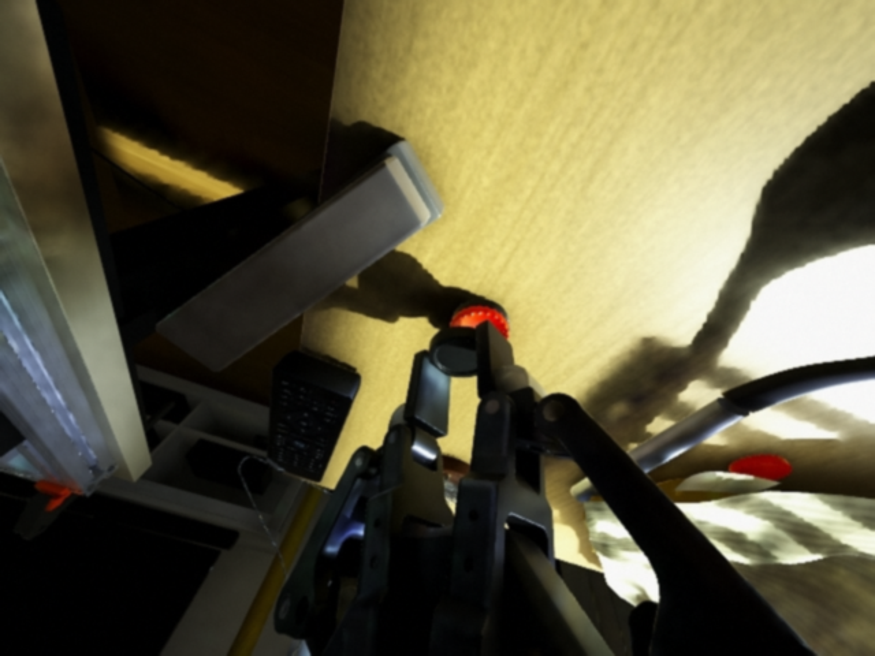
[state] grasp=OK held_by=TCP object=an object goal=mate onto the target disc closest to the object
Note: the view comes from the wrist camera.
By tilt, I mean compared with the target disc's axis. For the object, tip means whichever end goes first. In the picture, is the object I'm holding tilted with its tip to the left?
Yes

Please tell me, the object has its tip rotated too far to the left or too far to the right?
Too far to the left.

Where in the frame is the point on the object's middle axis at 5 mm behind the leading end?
[461, 356]

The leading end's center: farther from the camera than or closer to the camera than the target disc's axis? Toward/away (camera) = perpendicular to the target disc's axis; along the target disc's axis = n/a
Closer

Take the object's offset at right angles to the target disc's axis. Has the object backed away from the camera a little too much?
No

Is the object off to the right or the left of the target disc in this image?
The left

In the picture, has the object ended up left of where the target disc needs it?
Yes

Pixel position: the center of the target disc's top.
[478, 336]

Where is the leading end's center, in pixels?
[461, 348]

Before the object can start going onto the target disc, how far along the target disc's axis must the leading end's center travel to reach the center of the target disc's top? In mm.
13.5 mm

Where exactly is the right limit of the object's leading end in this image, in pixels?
[494, 349]

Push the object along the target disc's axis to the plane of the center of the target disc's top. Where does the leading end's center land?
[463, 331]

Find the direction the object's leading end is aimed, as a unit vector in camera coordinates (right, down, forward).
[0.07, -0.71, 0.70]

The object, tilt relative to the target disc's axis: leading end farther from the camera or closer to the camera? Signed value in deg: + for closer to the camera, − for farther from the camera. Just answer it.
8

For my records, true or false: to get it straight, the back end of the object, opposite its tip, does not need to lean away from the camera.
True
